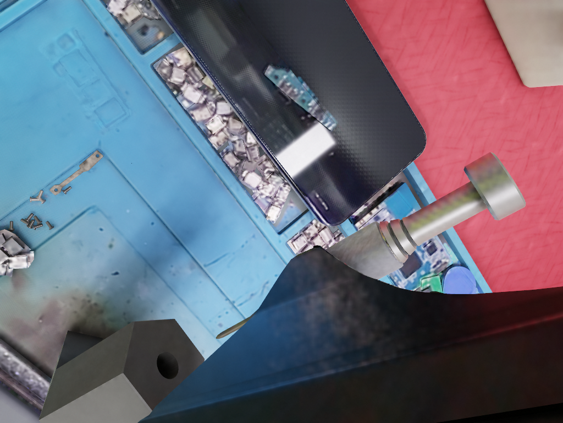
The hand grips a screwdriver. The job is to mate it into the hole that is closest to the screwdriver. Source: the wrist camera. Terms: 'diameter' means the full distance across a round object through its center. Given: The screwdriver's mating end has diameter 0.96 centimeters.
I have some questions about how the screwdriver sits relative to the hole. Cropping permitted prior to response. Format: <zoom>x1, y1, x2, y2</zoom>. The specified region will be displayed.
<zoom>110, 280, 240, 410</zoom>
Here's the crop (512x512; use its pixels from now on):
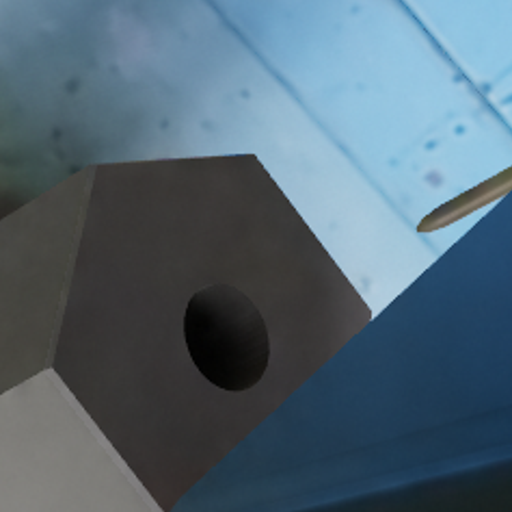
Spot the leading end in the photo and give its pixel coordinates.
[418, 229]
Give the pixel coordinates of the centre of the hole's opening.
[227, 336]
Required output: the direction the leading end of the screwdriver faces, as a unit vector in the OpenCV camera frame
[-0.80, 0.50, 0.33]
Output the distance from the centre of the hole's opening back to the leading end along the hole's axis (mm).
21.4 mm
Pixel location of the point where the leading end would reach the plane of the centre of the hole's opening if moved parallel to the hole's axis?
[259, 316]
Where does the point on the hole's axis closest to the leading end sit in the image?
[388, 249]
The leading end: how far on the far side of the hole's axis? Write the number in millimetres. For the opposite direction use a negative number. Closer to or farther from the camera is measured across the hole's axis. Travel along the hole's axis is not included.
4.8
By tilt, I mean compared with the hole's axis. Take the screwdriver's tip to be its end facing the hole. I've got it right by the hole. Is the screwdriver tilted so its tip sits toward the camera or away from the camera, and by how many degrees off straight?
Tip toward the camera, 5°
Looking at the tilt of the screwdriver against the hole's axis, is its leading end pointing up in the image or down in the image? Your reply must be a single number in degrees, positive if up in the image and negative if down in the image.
0
